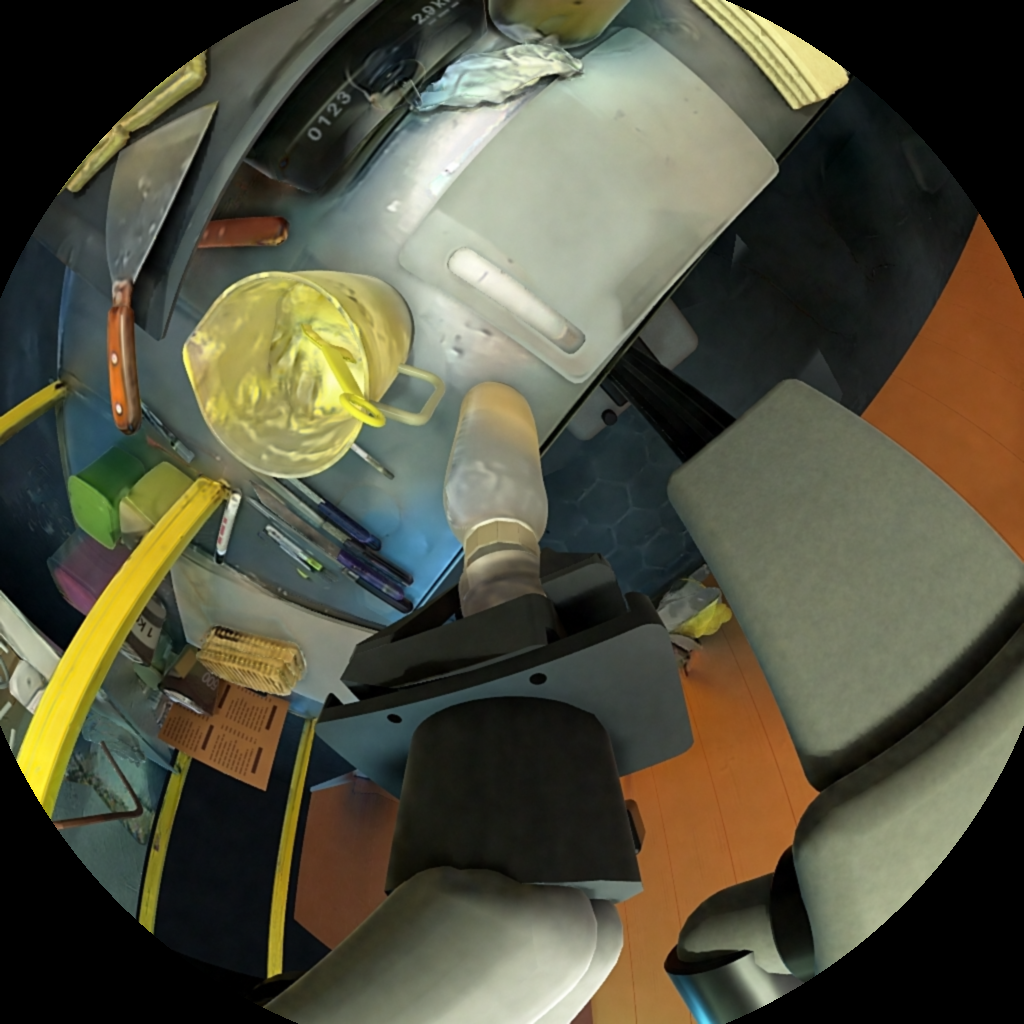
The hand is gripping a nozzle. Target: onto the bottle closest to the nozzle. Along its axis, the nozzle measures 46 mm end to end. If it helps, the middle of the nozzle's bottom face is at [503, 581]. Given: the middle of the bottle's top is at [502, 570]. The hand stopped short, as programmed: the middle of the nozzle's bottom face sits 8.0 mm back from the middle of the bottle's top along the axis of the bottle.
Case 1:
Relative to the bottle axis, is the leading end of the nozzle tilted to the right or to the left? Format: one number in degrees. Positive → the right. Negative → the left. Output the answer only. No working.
-5.3
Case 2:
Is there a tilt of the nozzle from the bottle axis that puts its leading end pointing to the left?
Yes
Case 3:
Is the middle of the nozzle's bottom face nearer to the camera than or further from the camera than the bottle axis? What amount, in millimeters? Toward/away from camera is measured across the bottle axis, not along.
0.0 mm
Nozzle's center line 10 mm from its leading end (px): [506, 597]
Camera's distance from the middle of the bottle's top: 18.9 cm
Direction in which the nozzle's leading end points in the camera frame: [-0.13, -0.60, 0.79]
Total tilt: 5.4°
